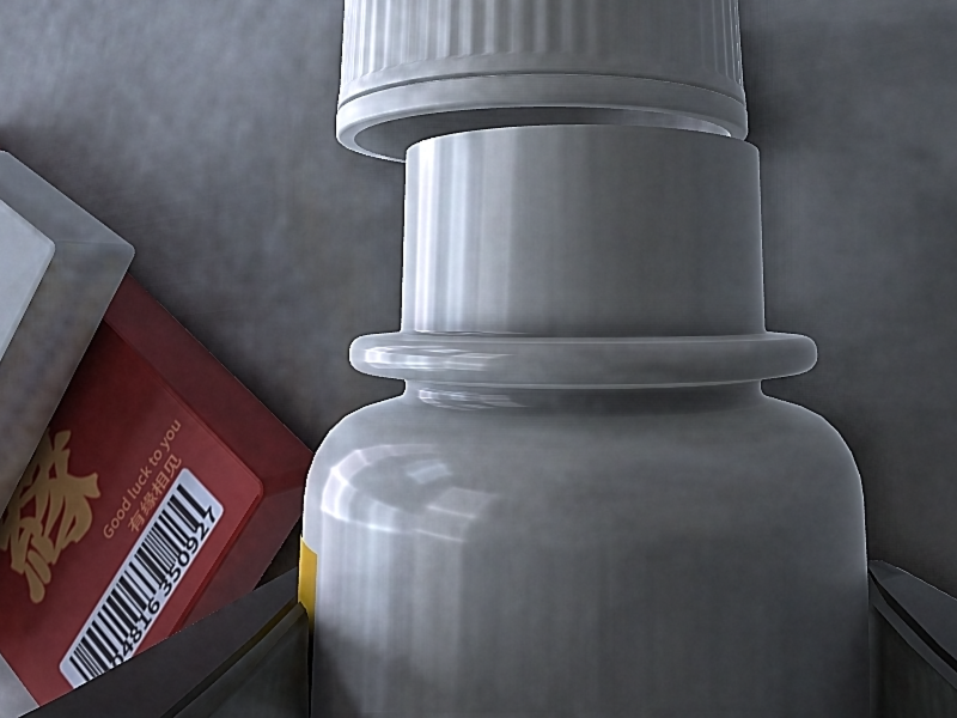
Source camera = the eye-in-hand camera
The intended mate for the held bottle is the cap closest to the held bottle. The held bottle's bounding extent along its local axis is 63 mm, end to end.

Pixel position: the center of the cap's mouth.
(543, 143)

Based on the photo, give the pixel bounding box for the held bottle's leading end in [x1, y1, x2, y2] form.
[406, 124, 757, 179]

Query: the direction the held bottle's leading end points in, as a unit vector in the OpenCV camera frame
[0.00, -0.99, 0.17]

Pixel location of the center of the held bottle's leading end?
(582, 157)

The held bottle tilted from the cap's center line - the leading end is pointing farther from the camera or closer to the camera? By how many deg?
0 degrees

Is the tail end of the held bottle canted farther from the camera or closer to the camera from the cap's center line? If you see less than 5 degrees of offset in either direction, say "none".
none

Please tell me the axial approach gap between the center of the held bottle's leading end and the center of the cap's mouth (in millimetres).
2.4

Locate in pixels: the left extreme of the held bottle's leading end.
(408, 156)

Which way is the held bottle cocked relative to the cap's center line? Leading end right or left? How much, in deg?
1 degree right

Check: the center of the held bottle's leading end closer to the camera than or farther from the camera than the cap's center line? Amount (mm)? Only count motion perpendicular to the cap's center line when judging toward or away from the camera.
8.4 mm closer

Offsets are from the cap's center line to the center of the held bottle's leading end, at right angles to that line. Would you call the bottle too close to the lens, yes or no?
Yes

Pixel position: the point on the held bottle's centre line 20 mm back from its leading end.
(582, 448)
